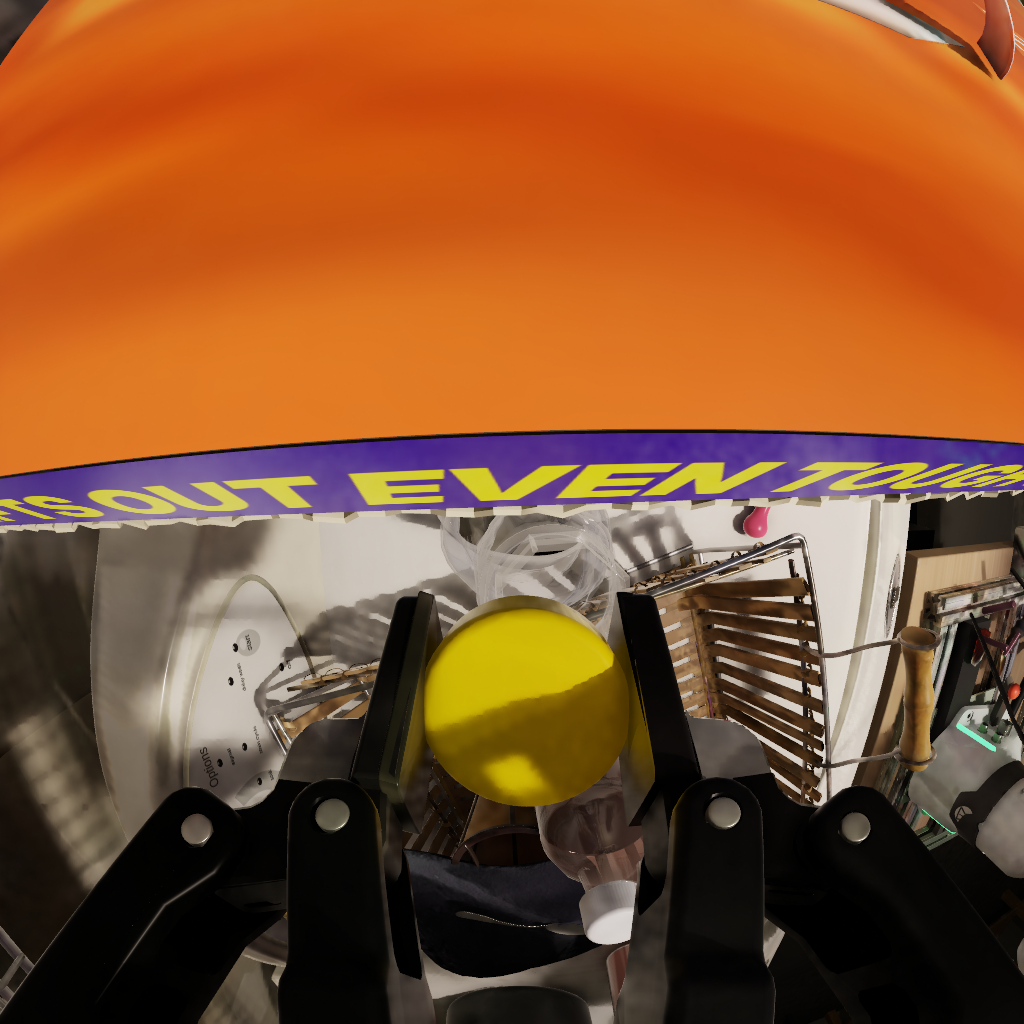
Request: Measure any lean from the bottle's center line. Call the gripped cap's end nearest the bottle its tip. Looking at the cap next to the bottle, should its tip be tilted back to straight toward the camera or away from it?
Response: Its tip should be tilted back toward the camera.
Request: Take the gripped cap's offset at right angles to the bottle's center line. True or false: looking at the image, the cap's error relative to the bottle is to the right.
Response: False
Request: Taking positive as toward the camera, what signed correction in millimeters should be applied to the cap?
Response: +8.3 mm
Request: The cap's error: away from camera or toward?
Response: Away from the camera.
